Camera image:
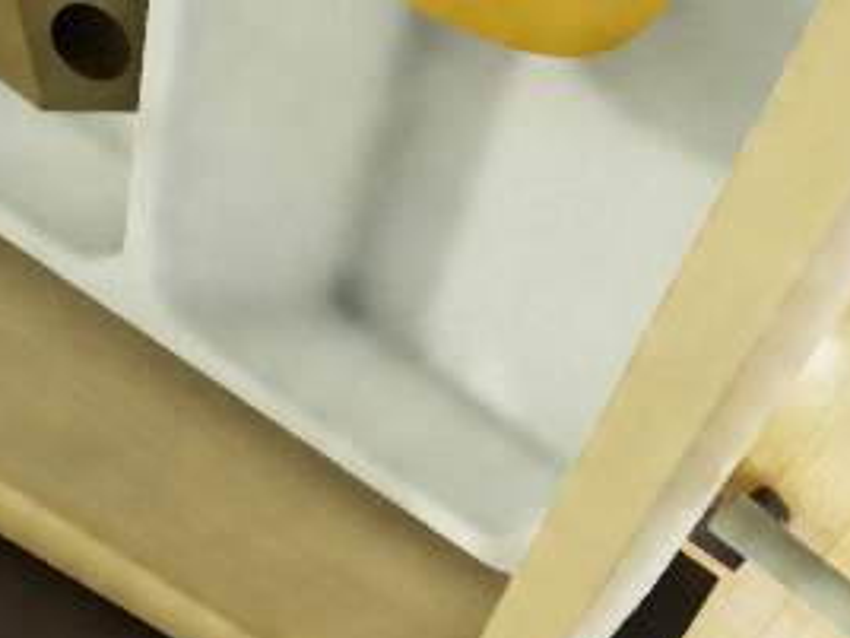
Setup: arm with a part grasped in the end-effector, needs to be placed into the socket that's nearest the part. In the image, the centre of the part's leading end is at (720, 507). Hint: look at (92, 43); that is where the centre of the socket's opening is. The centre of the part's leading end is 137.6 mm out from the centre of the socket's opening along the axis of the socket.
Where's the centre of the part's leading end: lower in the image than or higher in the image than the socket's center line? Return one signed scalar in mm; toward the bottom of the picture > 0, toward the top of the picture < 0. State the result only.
-4.5
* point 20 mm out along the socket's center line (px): (197, 125)

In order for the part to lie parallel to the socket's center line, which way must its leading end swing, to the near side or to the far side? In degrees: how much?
4° to the near side

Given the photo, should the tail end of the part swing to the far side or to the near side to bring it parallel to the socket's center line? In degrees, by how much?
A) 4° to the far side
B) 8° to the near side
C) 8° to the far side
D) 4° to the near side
A
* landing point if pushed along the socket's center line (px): (117, 30)

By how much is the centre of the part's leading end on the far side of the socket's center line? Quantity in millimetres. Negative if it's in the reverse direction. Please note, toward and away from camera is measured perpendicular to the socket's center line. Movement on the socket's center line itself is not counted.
1.8
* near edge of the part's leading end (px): (719, 505)
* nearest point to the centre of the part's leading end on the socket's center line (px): (708, 523)
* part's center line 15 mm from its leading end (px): (774, 549)

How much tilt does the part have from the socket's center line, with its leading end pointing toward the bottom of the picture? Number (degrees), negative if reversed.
0

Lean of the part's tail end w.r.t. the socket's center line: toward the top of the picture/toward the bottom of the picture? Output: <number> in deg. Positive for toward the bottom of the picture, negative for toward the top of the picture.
0
